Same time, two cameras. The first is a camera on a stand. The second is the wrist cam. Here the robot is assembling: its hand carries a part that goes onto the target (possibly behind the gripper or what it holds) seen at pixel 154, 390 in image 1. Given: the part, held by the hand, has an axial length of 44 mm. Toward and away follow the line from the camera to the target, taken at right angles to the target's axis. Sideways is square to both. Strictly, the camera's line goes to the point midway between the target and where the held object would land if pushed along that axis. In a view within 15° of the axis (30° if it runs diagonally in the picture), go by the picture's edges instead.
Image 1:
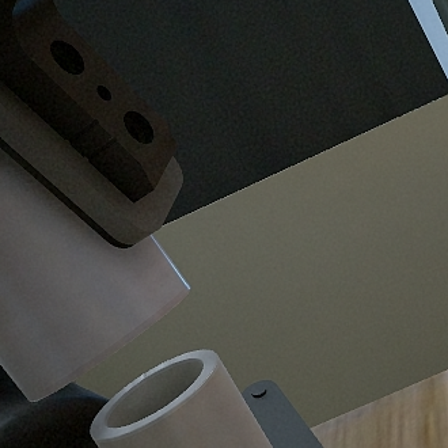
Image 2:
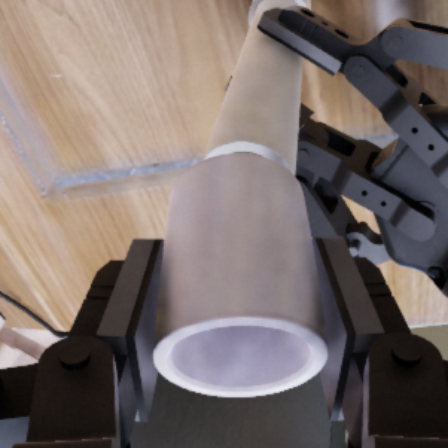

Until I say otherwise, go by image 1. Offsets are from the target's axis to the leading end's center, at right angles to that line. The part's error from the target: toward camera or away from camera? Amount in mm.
Toward camera, 2.4 mm.
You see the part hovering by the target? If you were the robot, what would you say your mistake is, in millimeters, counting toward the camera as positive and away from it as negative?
+2.4 mm
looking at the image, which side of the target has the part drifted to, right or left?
left
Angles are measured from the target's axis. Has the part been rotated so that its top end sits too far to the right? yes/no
no
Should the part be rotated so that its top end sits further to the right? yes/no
yes
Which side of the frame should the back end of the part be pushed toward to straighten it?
Right
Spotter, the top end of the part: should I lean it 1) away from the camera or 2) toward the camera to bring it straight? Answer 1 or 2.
2
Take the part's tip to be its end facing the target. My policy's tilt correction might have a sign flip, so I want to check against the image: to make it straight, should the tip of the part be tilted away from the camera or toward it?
The tip should be tilted away from the camera.
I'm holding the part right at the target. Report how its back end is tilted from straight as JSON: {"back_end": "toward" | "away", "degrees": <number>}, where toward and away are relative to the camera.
{"back_end": "away", "degrees": 10}
